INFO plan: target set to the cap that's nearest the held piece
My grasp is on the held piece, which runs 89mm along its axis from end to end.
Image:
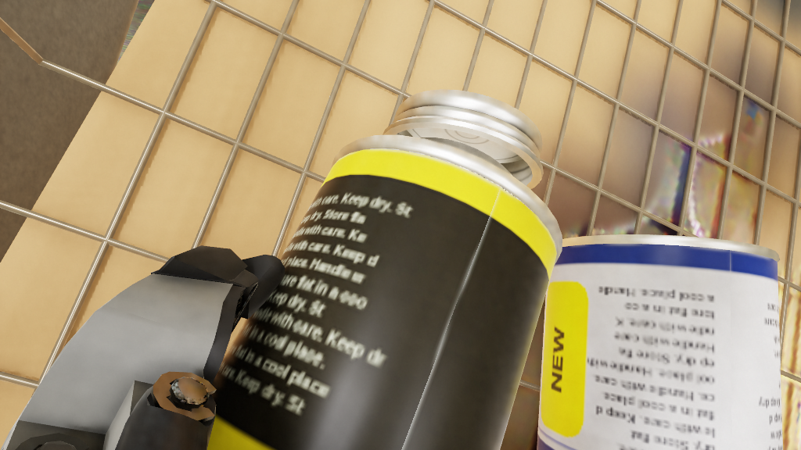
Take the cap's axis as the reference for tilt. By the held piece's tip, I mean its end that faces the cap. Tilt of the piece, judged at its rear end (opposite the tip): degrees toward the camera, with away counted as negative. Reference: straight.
11.4°
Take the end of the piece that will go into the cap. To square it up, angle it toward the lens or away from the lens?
Toward the lens
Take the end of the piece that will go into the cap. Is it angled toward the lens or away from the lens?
Away from the lens
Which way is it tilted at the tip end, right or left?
right
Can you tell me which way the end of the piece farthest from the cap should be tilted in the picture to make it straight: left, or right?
Right
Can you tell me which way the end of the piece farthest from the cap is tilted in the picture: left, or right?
Left
